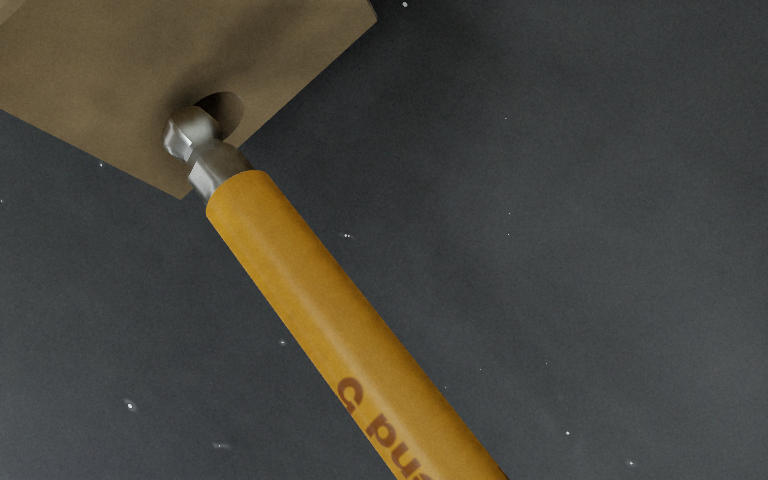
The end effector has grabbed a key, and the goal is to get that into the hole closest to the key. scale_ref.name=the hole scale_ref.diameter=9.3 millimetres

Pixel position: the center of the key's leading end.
(181, 122)

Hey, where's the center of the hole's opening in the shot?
(211, 121)

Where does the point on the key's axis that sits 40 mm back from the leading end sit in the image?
(403, 414)

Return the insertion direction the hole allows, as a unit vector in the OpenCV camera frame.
[-0.61, -0.72, 0.33]

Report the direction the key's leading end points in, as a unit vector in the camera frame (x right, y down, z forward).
[-0.60, -0.72, 0.34]

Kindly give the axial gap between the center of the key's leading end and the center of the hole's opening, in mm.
2.2 mm

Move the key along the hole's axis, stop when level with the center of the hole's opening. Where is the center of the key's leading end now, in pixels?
(171, 109)

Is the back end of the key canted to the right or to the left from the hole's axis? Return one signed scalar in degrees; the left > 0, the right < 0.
1

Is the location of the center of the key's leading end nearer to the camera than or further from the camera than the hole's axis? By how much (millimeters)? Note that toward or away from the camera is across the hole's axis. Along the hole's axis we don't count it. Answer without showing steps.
nearer, 6.2 mm
